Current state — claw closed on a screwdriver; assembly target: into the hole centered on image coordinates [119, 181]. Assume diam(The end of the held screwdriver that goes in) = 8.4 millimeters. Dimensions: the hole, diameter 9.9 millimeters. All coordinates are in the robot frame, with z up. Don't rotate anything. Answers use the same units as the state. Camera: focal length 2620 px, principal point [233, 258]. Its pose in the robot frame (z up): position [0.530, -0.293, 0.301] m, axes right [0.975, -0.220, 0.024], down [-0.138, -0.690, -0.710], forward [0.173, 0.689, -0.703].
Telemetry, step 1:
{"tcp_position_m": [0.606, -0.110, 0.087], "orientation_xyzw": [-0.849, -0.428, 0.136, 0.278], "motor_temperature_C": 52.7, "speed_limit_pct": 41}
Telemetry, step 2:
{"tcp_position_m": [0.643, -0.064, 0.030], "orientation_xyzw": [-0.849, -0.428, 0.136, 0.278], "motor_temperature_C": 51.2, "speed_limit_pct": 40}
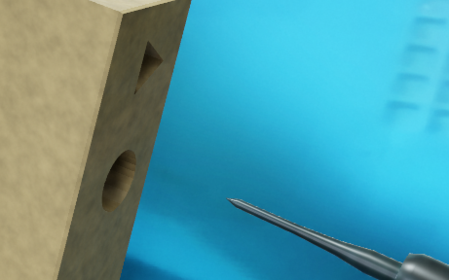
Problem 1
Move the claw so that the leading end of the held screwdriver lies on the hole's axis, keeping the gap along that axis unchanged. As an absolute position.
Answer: [0.645, -0.061, 0.021]
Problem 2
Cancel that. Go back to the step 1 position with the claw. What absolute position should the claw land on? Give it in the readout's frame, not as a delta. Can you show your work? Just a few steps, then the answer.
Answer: Now at [0.643, -0.064, 0.030]
Move by [-0.037, -0.046, 0.057]
x: 0.643 - 0.037 = 0.606
y: -0.064 - 0.046 = -0.110
z: 0.030 + 0.057 = 0.087
Answer: [0.606, -0.110, 0.087]
